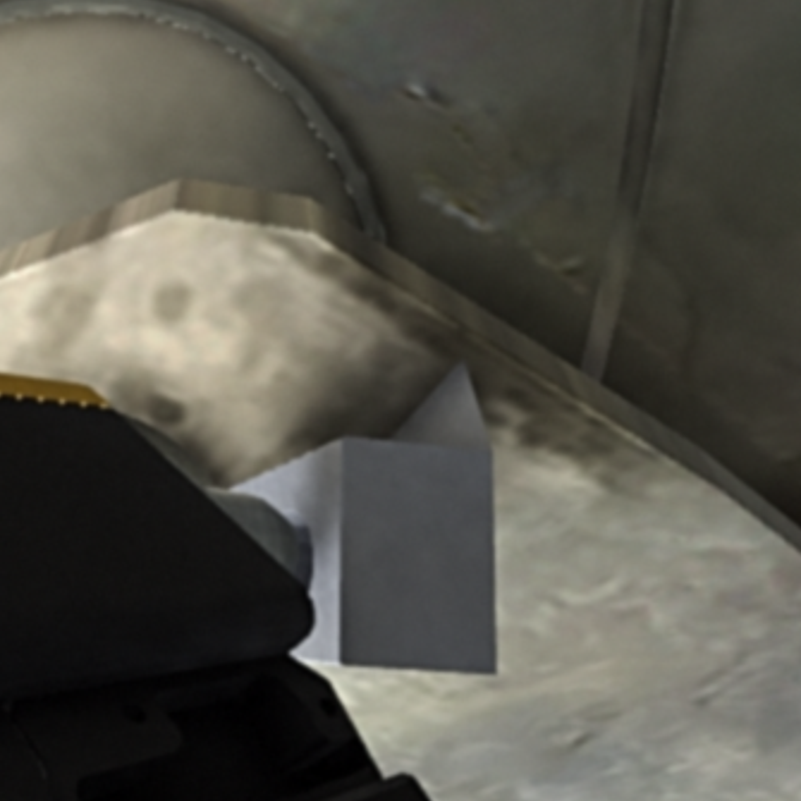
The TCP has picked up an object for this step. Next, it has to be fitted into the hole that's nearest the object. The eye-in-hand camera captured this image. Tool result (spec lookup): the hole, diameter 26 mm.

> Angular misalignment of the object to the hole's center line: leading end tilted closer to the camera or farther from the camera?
farther

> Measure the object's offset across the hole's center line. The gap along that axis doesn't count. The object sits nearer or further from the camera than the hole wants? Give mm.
Nearer, 4.8 mm.

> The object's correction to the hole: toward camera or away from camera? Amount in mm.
Away from camera, 4.8 mm.

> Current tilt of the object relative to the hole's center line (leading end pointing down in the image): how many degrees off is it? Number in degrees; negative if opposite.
-0.1

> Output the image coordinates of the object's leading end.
(266, 551)

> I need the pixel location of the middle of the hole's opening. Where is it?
(285, 567)

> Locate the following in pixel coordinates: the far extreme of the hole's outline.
(260, 564)

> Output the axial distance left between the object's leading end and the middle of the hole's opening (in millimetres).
6.9

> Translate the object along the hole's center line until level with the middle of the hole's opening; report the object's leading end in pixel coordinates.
(295, 553)

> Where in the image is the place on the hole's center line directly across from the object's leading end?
(256, 564)
